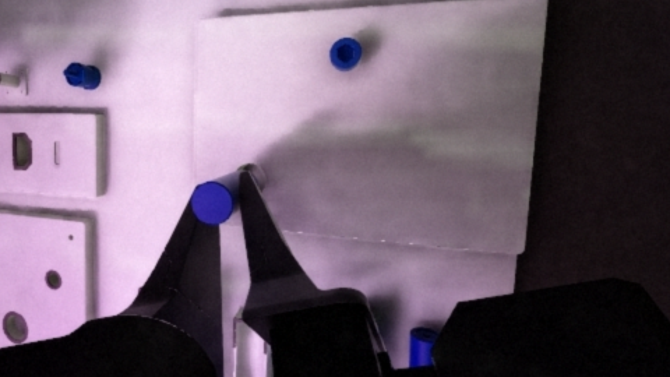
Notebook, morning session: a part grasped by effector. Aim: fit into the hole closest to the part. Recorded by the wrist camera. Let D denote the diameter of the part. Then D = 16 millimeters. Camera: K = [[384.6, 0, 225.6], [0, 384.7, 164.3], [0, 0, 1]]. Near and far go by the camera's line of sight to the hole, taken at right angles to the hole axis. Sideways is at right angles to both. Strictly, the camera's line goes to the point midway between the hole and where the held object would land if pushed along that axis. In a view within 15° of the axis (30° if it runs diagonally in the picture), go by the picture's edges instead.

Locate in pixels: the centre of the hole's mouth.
[249, 180]
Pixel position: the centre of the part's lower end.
[242, 186]
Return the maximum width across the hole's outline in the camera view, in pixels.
33 px
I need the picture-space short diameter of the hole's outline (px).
32 px
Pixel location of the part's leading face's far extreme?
[228, 192]
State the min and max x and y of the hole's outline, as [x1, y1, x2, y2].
[233, 163, 266, 196]
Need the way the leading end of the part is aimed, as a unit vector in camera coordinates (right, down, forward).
[0.27, -0.08, 0.96]
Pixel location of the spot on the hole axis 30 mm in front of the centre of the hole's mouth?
[232, 188]
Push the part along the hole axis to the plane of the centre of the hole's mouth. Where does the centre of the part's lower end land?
[247, 183]
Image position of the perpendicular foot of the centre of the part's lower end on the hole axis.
[245, 182]
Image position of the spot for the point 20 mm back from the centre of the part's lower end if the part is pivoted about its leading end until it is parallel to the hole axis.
[230, 192]
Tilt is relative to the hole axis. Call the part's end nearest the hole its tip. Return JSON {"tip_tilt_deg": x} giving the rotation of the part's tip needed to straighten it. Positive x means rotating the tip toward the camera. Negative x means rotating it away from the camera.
{"tip_tilt_deg": 2}
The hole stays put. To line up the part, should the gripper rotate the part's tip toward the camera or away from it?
Rotate the tip 2° toward the camera.
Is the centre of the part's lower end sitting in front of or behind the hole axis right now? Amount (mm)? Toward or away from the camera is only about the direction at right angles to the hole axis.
Behind, 2 mm
